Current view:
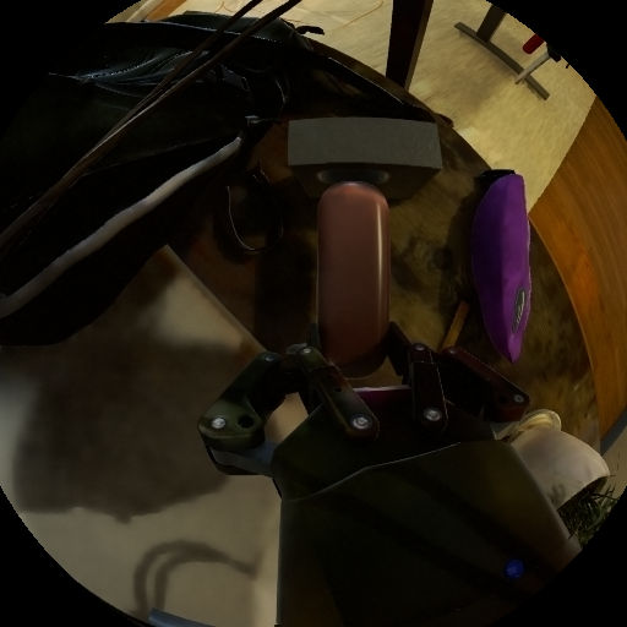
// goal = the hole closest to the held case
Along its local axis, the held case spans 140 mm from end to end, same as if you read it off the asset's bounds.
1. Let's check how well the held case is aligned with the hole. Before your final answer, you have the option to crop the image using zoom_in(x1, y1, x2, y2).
zoom_in(160, 90, 500, 430)
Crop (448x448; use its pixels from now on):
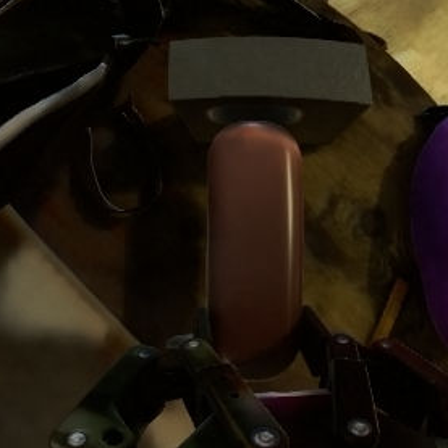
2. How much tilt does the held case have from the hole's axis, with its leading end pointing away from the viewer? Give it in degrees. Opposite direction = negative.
7.1
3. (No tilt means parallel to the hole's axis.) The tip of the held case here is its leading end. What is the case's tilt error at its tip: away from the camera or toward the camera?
The tip is off by 7.1° away from the camera.
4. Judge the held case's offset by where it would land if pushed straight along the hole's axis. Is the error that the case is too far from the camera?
No
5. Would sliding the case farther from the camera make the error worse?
No
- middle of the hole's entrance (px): [254, 115]
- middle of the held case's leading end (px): [253, 125]
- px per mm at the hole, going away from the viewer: 0.5
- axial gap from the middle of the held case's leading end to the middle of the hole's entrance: 11.0 mm
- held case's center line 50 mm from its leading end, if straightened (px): [254, 213]
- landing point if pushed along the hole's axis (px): [253, 107]
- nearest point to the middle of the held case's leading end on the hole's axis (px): [254, 132]
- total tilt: 7.1 deg
